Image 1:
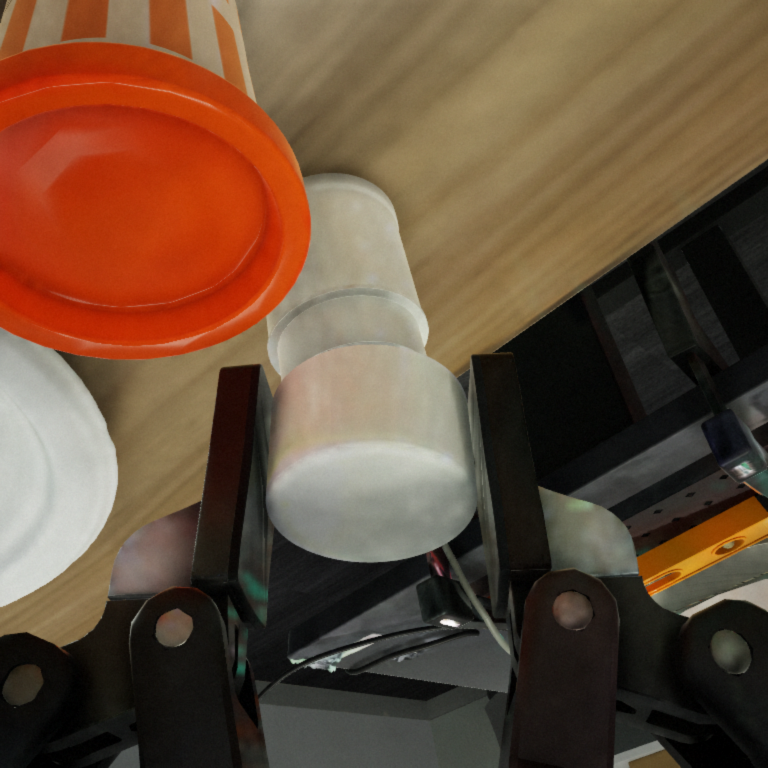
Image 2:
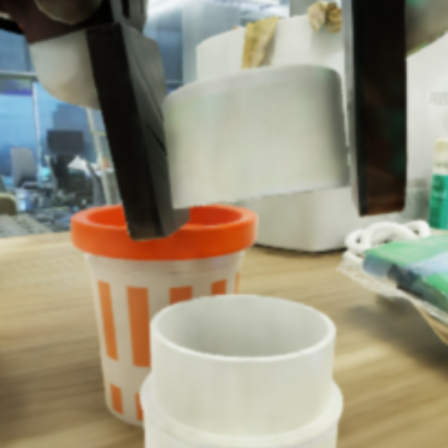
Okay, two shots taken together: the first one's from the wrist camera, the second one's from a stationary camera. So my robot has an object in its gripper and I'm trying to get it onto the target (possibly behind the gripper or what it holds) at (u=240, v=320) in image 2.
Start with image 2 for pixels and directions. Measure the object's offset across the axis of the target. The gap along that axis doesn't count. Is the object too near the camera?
No
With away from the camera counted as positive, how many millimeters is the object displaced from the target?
17.8 mm
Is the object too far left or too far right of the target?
right
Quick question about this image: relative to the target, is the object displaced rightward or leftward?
It's displaced rightward.
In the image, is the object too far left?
No
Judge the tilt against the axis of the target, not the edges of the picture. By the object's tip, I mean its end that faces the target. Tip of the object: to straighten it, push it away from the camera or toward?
Away
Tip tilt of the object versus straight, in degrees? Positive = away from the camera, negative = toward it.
-7°
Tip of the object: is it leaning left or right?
Right.
